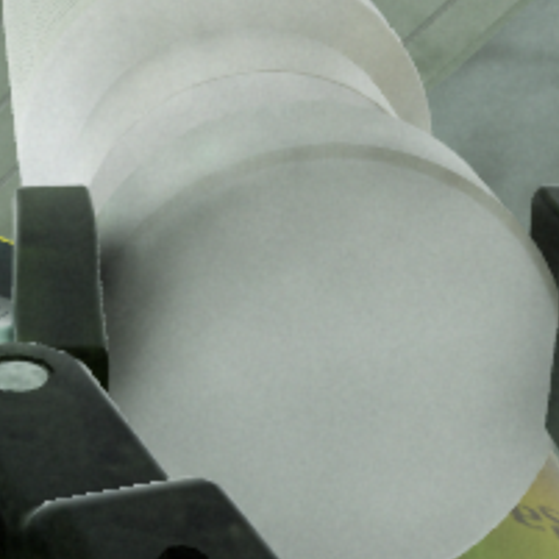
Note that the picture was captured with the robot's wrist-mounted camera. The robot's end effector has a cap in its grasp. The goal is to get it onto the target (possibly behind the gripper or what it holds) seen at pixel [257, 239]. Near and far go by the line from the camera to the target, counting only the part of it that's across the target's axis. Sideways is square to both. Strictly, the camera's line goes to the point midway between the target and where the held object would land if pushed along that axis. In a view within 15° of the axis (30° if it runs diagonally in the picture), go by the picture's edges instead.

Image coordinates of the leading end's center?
(293, 319)

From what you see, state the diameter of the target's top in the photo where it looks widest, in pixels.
366 px

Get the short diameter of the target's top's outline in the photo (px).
320 px

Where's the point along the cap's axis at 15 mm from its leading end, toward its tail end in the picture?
(321, 382)

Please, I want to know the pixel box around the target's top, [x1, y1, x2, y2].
[78, 72, 438, 393]

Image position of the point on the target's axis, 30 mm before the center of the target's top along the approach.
(312, 377)

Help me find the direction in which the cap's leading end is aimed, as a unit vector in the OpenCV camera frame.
[0.00, -0.26, 0.97]

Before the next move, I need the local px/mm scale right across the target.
8.9

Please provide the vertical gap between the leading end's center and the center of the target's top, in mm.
18.8 mm

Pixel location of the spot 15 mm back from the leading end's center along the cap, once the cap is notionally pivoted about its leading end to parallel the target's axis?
(324, 397)

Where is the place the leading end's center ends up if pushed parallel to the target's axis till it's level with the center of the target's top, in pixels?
(260, 238)

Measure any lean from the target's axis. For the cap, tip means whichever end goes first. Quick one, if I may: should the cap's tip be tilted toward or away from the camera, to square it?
Toward

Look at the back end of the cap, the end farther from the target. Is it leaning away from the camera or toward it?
Toward it
